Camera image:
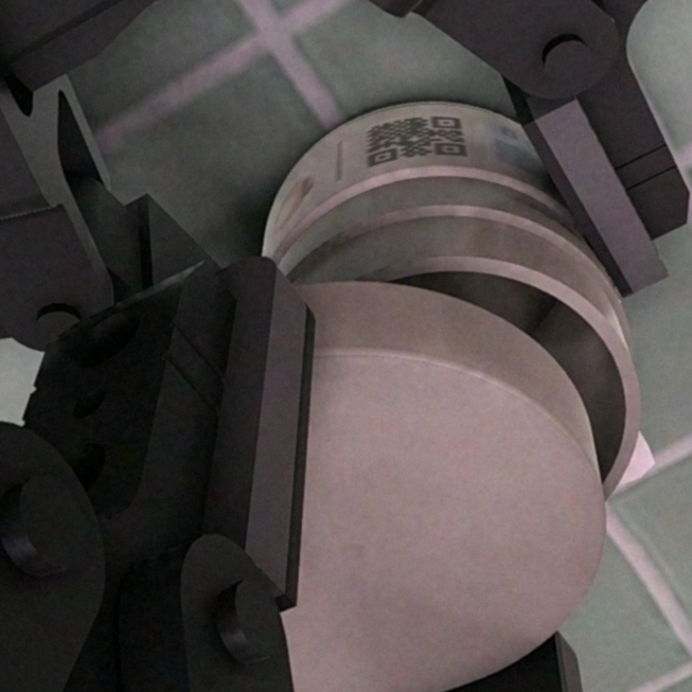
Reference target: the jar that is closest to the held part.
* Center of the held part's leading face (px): (354, 472)
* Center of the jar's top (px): (448, 428)
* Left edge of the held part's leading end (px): (113, 484)
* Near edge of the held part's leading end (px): (336, 279)
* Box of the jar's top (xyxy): [250, 257, 640, 576]
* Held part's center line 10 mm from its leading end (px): (353, 540)
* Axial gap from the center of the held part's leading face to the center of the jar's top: 8.5 mm
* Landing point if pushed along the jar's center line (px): (354, 427)
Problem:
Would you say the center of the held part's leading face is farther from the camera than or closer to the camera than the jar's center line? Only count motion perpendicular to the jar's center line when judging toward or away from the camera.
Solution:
Closer
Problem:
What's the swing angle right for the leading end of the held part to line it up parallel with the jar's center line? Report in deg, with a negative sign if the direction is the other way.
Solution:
-1.4
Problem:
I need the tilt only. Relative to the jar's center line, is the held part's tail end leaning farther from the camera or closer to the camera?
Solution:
Farther
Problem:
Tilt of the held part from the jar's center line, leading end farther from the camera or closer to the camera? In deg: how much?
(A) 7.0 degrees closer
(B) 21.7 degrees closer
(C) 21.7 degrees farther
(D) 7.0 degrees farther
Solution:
A
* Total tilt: 7.1 degrees
